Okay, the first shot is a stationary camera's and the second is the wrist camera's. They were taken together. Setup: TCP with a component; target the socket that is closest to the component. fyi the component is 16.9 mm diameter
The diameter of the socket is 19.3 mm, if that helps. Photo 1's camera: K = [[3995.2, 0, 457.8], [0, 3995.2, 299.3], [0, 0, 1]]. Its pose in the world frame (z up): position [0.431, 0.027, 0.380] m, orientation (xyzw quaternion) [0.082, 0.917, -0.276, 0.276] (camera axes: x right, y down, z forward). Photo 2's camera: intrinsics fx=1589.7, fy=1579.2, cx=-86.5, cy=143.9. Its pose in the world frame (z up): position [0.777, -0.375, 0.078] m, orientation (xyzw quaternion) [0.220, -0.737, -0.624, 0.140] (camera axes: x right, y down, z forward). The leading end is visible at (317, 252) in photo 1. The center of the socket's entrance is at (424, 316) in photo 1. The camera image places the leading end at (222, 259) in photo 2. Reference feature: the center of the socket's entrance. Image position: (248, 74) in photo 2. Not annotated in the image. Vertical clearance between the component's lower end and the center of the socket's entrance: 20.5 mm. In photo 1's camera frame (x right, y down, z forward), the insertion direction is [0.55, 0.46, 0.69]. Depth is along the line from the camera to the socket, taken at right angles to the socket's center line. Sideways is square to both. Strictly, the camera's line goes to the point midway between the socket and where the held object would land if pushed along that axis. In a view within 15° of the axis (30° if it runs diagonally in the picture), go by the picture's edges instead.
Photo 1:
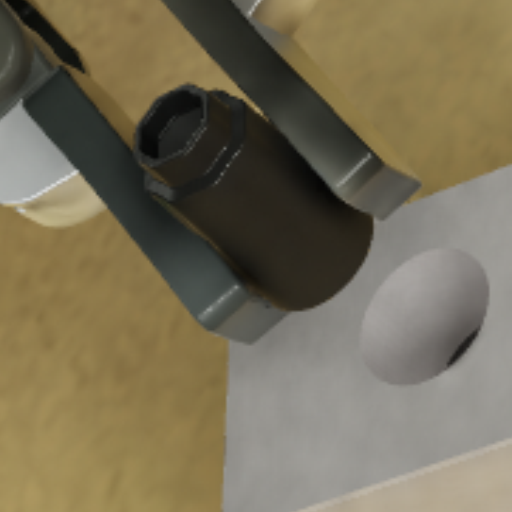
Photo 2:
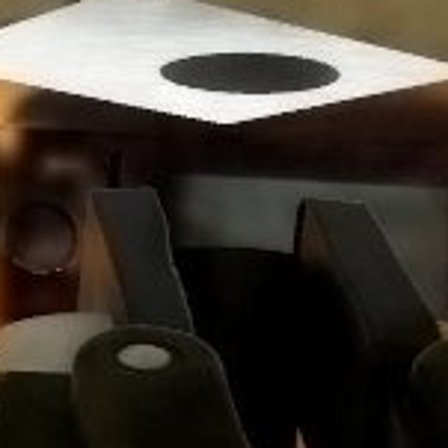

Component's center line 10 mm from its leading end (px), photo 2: (221, 352)

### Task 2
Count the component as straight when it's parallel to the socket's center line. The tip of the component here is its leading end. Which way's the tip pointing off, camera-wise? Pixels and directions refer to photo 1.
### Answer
Toward the camera.
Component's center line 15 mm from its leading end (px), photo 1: (243, 187)

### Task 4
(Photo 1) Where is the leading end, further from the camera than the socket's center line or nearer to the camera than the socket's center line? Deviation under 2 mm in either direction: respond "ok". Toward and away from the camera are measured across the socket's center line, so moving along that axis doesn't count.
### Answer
ok

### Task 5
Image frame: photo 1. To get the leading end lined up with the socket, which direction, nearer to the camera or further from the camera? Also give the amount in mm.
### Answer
0.1 mm nearer
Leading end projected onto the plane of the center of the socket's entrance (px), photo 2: (228, 73)

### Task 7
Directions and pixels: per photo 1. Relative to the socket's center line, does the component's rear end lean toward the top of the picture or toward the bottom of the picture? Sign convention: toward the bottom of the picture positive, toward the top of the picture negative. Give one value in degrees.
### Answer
-1

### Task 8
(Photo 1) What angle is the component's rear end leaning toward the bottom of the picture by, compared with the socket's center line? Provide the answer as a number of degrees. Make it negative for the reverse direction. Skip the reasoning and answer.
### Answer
-1
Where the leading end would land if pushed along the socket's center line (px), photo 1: (412, 329)
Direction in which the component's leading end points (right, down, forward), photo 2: [0.05, -0.97, 0.23]

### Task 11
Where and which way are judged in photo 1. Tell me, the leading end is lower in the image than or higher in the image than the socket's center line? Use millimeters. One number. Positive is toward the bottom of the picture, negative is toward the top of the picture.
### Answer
2.2
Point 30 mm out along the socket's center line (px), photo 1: (283, 200)

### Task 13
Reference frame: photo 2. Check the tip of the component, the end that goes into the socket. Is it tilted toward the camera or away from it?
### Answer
Away from it

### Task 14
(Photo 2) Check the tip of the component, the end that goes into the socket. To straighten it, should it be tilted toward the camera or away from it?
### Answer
Toward the camera
